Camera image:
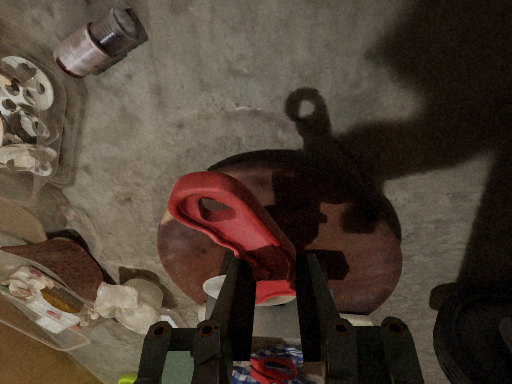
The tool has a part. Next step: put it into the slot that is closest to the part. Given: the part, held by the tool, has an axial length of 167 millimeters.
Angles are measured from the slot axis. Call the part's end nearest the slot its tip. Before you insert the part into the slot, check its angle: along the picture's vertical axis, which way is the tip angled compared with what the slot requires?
Down
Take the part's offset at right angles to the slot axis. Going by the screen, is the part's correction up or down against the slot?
The correction is up on the screen.
